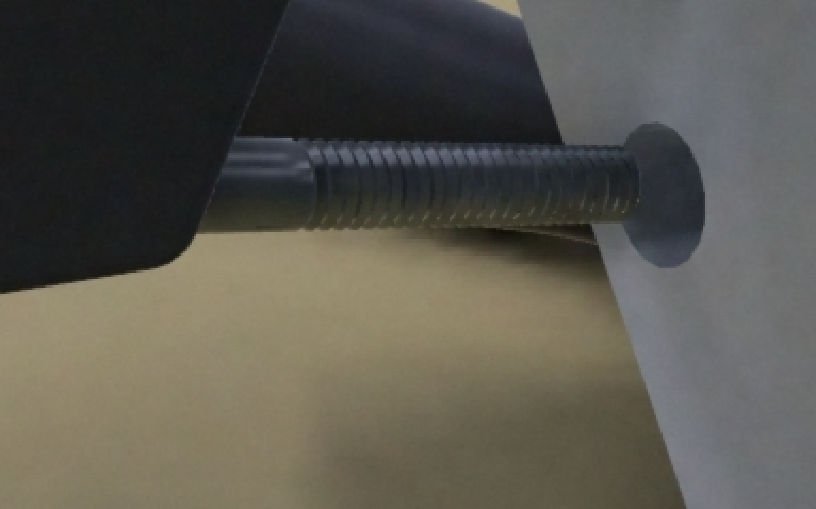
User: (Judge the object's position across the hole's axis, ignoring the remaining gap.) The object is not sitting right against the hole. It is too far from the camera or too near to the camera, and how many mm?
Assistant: Too far from the camera, by 2 mm.

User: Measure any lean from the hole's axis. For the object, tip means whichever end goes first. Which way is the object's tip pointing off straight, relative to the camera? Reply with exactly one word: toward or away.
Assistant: away

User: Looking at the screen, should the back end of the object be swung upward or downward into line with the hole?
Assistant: downward

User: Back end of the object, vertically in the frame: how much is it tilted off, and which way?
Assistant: 6°, up

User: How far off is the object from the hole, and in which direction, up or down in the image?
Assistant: 1 mm up

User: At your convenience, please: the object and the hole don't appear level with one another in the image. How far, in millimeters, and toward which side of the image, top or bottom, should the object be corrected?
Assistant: Toward the bottom, 1 mm
